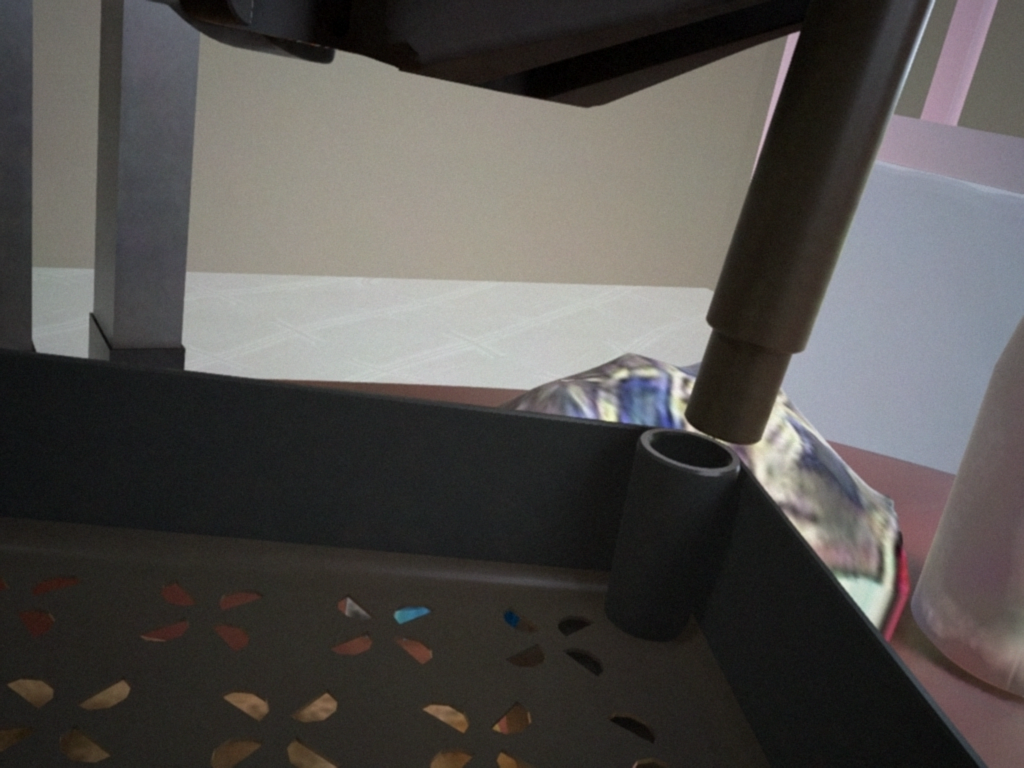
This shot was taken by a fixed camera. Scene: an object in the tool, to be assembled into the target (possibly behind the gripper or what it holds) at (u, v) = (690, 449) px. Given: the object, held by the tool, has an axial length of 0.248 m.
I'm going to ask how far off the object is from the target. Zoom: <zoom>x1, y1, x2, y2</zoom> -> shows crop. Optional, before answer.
<zoom>540, 140, 940, 540</zoom>
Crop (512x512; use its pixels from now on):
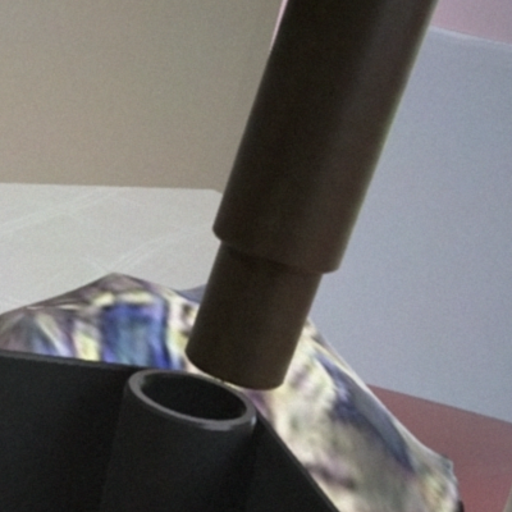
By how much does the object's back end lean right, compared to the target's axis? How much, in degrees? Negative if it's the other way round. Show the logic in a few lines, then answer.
Lower end at [232, 369]
30 mm back along its center line: [307, 153]
If it were straight, that would be at [292, 150]
The difference has a component of 15.6 px right
At about 8.25 px/mm, that's 15.6 / 8.25 = 1.9 mm
Its back end leans asin(1.9 / 30) = 4° that way, so its lower end points left
Answer: 4
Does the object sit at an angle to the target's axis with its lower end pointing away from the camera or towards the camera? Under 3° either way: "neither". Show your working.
Lower end at [232, 369]
30 mm back along its center line: [307, 153]
If it were straight, that would be at [292, 150]
The difference has a component of 1.2 px away from the camera
At about 1.27 px/mm, that's 1.2 / 1.27 = 0.9 mm
Its back end leans asin(0.9 / 30) = 2° that way, so its lower end points towards the camera
Answer: neither
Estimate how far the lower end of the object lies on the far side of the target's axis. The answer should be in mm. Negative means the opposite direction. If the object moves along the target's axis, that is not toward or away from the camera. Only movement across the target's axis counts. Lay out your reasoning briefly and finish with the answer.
Lower end at [232, 369], target at [192, 396]
Gap along the axis ≈ 4.7 mm
Pushed straight in, it lands at [223, 401]
Its miss has a component of 3.5 px away from the camera
Scale that way ≈ 2.68 px/mm
Offset = 3.5 / 2.68 = 1.3 mm
Answer: 1.3
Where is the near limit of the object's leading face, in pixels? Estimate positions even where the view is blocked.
[228, 385]
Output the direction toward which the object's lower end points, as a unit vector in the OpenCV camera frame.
[-0.24, 0.92, 0.32]
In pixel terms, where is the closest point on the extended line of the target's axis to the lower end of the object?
[200, 364]
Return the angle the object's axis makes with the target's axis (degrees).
4
